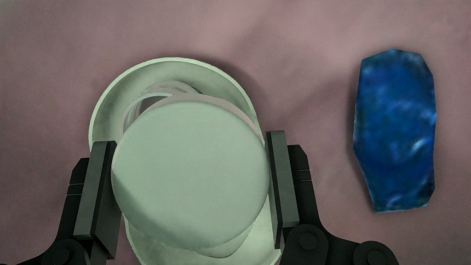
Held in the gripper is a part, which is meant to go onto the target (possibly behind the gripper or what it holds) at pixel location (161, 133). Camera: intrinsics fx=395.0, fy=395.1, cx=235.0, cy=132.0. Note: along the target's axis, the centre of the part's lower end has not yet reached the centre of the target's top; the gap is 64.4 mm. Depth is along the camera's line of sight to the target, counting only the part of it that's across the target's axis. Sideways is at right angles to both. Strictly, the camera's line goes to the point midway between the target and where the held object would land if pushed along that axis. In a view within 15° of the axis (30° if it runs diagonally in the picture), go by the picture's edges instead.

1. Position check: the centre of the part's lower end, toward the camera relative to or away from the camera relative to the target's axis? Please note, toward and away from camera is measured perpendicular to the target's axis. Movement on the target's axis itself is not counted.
Toward
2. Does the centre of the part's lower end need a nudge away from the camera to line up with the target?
Yes
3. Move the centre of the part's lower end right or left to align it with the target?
Left
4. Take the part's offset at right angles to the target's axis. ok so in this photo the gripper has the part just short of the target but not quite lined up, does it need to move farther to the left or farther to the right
farther to the left
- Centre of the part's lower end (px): (194, 162)
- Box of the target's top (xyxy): [120, 92, 201, 171]
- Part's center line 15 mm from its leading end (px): (191, 176)
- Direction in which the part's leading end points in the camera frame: [-0.03, -0.25, 0.97]
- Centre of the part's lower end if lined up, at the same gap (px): (134, 173)
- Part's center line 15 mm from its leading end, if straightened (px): (191, 176)
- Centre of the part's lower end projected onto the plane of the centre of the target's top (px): (203, 125)
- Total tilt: 0°
